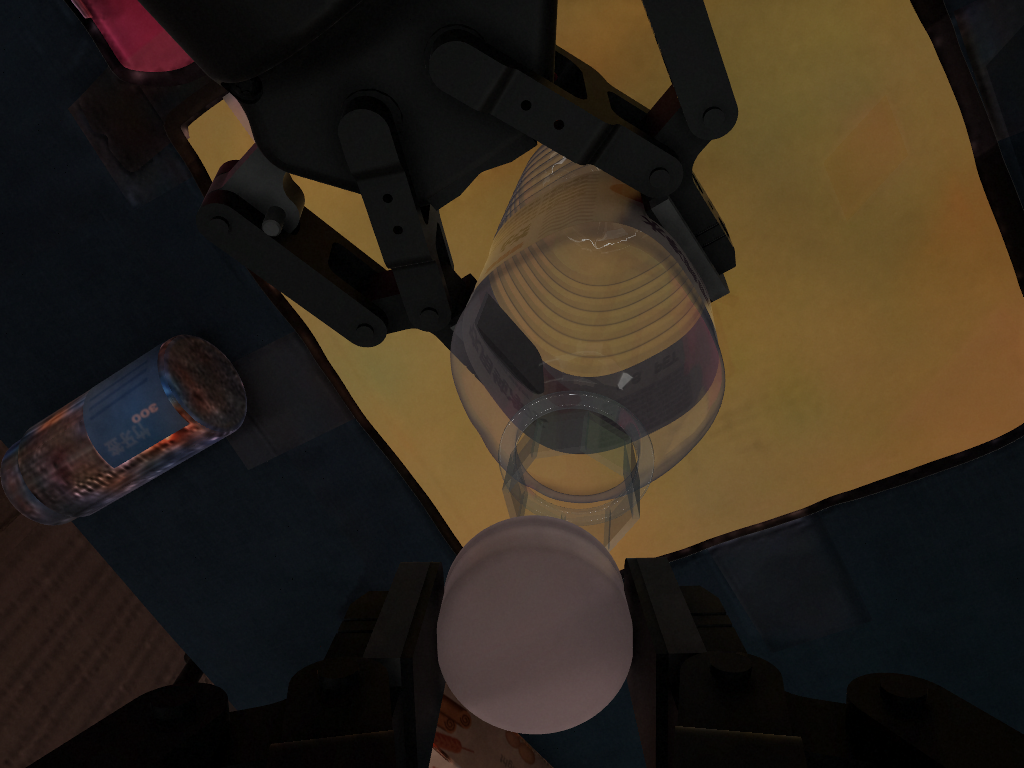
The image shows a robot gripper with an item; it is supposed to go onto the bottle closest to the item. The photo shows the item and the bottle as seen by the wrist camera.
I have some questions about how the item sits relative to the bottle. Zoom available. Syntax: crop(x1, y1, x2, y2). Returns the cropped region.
crop(310, 318, 760, 768)
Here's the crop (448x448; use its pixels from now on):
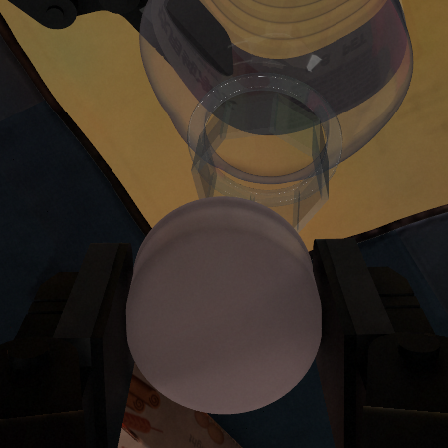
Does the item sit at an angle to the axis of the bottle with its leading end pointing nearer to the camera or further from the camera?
further
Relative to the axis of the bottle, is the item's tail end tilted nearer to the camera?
yes
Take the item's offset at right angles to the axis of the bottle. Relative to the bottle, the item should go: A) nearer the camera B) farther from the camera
A
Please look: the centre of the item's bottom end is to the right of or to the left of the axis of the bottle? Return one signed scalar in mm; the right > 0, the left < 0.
-4.0
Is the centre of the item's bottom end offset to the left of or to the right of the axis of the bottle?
left
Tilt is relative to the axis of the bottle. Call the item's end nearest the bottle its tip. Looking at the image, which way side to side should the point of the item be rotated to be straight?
Right
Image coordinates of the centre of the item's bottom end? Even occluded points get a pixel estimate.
[223, 282]
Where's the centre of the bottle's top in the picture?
[259, 185]
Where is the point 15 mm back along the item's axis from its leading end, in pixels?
[223, 321]
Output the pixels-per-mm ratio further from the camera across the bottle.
4.3
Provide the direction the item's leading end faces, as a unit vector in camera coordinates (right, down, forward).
[0.02, -0.18, 0.98]
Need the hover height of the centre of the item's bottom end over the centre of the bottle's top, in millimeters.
19.9 mm
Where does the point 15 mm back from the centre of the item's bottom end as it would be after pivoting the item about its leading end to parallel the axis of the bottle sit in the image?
[213, 344]
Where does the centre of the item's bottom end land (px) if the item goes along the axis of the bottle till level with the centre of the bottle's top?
[234, 215]
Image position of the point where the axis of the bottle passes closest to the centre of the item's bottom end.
[251, 251]
